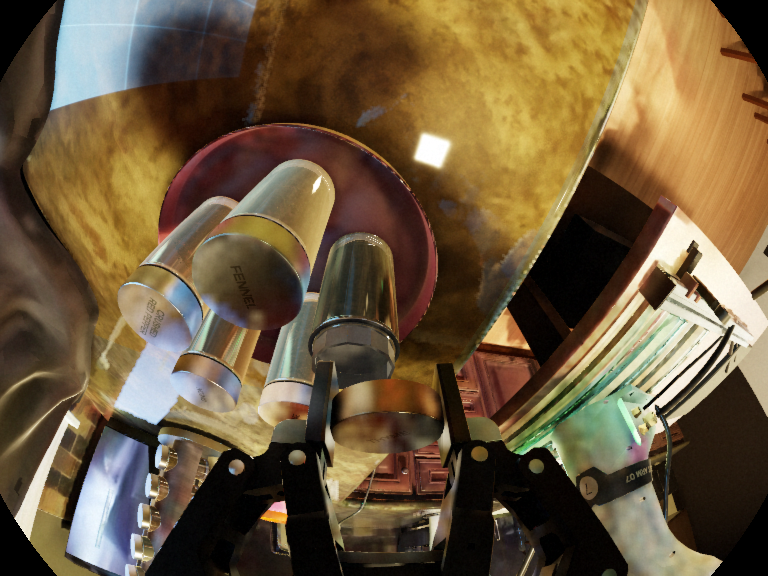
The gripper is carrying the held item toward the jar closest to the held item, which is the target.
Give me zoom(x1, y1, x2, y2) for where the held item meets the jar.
zoom(250, 250, 530, 530)
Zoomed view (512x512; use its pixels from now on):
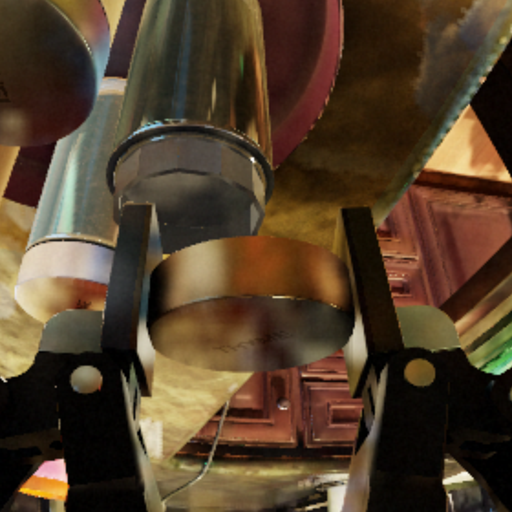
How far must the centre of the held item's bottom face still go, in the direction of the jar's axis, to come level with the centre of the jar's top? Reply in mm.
20.7 mm
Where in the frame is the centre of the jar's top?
(187, 218)
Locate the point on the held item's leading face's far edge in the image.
(244, 325)
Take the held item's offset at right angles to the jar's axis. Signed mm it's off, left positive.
-14.5 mm
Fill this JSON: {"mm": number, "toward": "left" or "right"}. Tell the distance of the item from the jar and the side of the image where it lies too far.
{"mm": 14.5, "toward": "right"}
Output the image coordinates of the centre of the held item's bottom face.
(249, 287)
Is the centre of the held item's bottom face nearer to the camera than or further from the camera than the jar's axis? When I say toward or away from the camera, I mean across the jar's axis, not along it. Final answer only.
nearer
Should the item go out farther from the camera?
Yes
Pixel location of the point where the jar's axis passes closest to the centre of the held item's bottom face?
(182, 292)
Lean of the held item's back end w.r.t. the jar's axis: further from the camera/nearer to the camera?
further
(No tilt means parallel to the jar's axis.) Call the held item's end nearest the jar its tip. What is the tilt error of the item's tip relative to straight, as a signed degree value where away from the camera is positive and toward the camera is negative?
-2°
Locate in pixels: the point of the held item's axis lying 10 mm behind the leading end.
(251, 329)
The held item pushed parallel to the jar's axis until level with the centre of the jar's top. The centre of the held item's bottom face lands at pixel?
(247, 212)
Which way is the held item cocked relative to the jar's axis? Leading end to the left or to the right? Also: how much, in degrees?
left, 1°
